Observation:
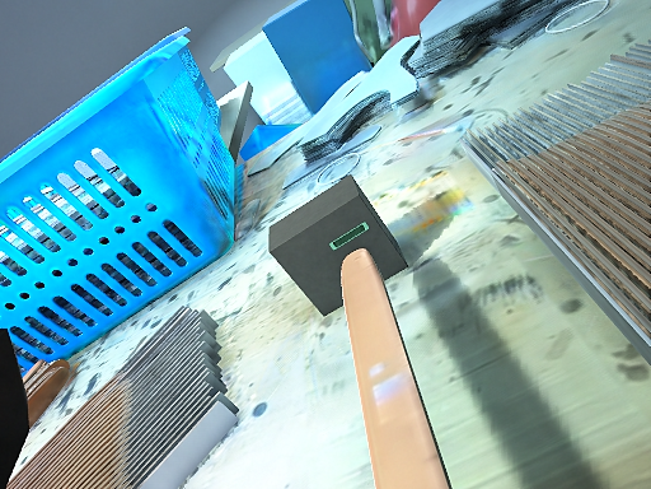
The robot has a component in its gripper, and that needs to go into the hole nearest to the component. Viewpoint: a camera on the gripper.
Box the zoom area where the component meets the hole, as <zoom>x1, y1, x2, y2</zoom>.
<zoom>290, 200, 430, 340</zoom>
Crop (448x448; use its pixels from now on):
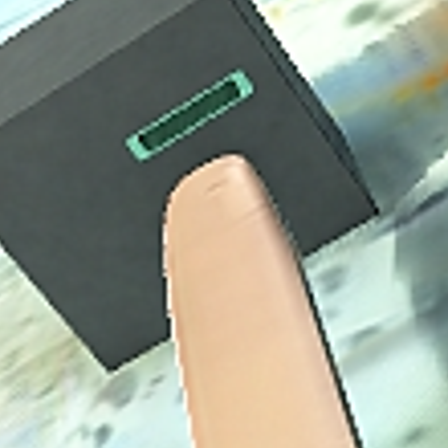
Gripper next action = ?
Swing the component's back end 3° away from the camera, pivoting on its leading end. Shift the component 2 mm towards the camera. Then guide it straight in.
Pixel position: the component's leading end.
[206, 173]
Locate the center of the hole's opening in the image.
[189, 116]
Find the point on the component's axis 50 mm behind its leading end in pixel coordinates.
[246, 327]
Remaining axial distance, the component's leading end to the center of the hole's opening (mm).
17 mm
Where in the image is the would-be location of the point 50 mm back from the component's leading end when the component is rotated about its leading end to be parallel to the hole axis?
[256, 342]
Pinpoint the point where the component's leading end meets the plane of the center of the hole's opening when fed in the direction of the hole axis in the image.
[193, 127]
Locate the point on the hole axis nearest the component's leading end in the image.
[203, 161]
